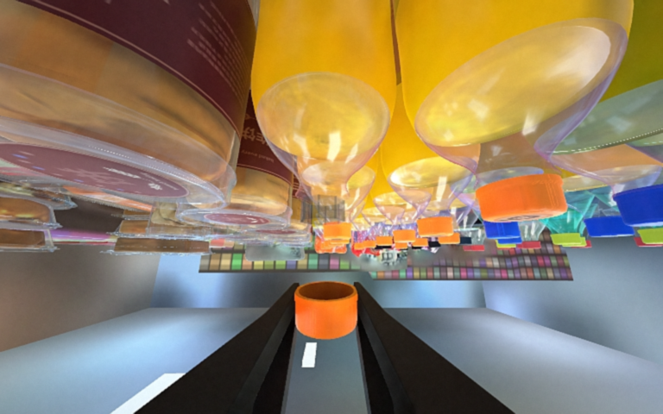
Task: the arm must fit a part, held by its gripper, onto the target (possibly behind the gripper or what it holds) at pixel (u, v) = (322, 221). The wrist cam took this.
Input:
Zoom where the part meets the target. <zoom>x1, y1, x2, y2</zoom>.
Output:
<zoom>230, 170, 390, 330</zoom>
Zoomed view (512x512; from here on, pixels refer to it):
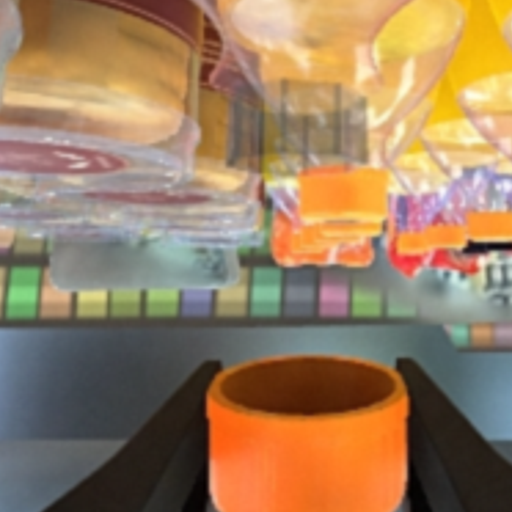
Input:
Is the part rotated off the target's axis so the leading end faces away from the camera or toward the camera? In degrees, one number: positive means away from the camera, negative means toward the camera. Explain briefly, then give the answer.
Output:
Leading end at [308, 382]
10 mm back along its center line: [308, 449]
If it were straight, that would be at [307, 452]
The difference has a component of 2.5 px away from the camera
At about 1.82 px/mm, that's 2.5 / 1.82 = 1.4 mm
Its rear end leans asin(1.4 / 10) = 8° that way, so its leading end points toward the camera
=> -8
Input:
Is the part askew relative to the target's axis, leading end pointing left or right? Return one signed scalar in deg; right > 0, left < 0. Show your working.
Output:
Leading end at [308, 382]
10 mm back along its center line: [308, 449]
If it were straight, that would be at [307, 452]
The difference has a component of 1.0 px right
At about 6.46 px/mm, that's 1.0 / 6.46 = 0.2 mm
Its rear end leans asin(0.2 / 10) = 1° that way, so its leading end points left
=> -1
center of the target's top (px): [295, 165]
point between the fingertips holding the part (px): [309, 386]
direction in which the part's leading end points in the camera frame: [0.00, -0.99, 0.11]
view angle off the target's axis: 80°
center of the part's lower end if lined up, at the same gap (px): [291, 375]
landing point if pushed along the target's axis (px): [310, 158]
